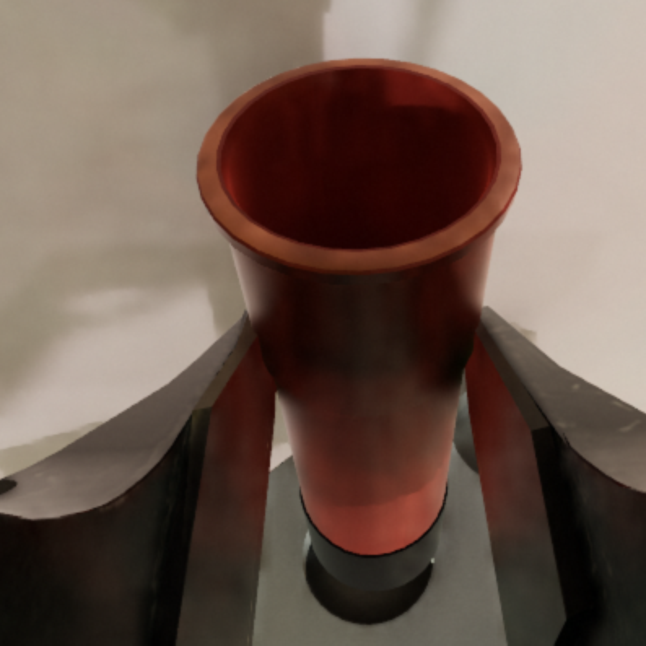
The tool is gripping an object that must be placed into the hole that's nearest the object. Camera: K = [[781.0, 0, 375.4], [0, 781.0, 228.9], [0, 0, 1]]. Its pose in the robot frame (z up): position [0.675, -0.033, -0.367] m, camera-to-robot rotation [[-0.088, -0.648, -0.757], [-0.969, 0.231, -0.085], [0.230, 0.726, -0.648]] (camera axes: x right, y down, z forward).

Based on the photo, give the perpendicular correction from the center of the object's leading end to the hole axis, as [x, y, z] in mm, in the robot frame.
[0.2, 2.5, -0.5]

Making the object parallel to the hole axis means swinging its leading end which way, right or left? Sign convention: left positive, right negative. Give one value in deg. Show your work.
Leading end at (375, 522)
50 mm back along its center line: (371, 425)
If it were straight, that would be at (371, 434)
The difference has a component of 0.7 px right
At about 4.63 px/mm, that's 0.7 / 4.63 = 0.2 mm
Its tail end leans asin(0.2 / 50) = 0° that way
So: 0

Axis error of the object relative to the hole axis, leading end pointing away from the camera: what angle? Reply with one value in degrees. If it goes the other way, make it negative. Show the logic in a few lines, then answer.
Leading end at (375, 522)
50 mm back along its center line: (371, 425)
If it were straight, that would be at (371, 434)
The difference has a component of 8.4 px away from the camera
At about 4.26 px/mm, that's 8.4 / 4.26 = 2.0 mm
Its tail end leans asin(2.0 / 50) = 2° that way, so its leading end points toward the camera
So: -2

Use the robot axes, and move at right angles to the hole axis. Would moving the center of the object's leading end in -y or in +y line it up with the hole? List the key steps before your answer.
Move right ≈ -2.5 mm, along [-0.07, -0.98, 0.17]
Move away from the camera ≈ 0.1 mm, along [-0.01, -0.17, -0.99]
y: -2.5 × -0.98 + 0.1 × -0.17 = 2.4 mm
So: +y

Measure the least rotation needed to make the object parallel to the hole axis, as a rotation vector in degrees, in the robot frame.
[0, -2, 1]

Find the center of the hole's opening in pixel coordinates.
(367, 553)

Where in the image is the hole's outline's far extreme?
(364, 490)

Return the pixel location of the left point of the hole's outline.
(302, 558)

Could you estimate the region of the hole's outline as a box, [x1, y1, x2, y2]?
[302, 489, 433, 624]

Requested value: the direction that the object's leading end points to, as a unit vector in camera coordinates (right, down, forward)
[0.02, 0.69, 0.72]

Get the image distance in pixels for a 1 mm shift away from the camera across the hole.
3.6

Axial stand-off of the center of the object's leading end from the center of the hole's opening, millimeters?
22.9 mm

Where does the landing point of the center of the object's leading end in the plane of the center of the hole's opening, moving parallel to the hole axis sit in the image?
(376, 553)
